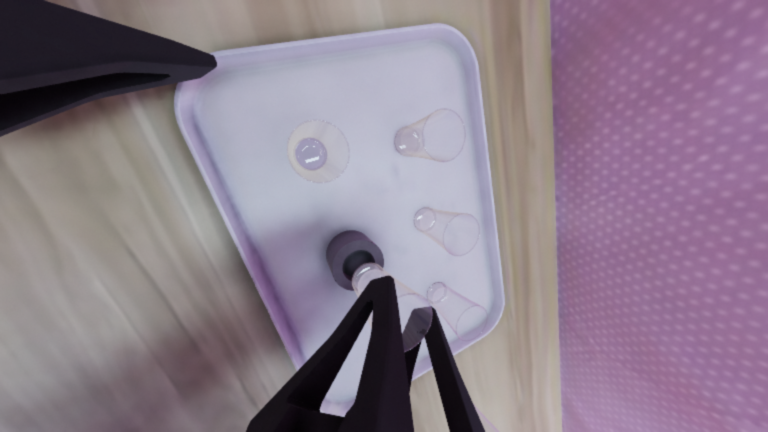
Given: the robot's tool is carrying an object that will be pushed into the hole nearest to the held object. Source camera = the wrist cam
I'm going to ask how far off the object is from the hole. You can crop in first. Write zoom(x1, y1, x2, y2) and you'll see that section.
zoom(330, 230, 440, 340)
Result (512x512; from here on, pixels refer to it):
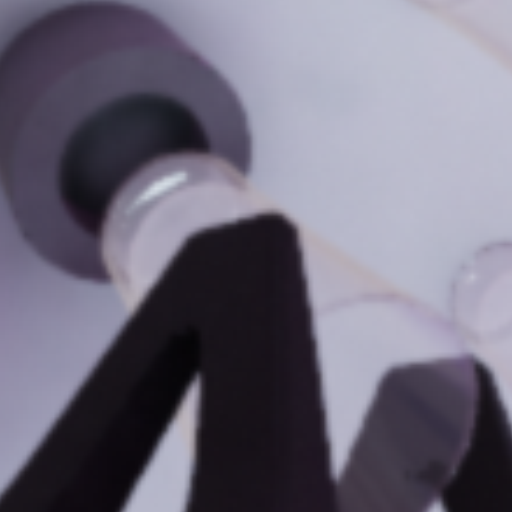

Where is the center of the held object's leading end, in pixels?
[174, 223]

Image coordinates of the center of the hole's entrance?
[136, 168]

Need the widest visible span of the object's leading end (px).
162

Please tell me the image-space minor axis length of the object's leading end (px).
134

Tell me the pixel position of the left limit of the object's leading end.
[98, 238]

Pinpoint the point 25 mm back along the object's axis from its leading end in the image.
[240, 304]

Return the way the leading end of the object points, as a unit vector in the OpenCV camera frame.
[-0.40, -0.20, 0.89]

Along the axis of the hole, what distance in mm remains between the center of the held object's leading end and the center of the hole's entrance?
15.4 mm

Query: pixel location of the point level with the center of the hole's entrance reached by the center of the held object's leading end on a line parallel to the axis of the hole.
[145, 182]

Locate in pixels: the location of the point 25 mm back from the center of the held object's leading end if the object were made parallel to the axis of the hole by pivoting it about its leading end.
[233, 306]

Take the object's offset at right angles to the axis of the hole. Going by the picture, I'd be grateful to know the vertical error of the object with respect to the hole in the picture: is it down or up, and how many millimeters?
Down, 2.7 mm

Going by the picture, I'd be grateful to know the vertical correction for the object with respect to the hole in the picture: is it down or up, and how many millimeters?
Up, 2.7 mm

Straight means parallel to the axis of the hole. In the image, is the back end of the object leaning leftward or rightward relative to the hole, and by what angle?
Rightward, 2°

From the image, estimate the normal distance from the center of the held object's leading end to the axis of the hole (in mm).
3.1
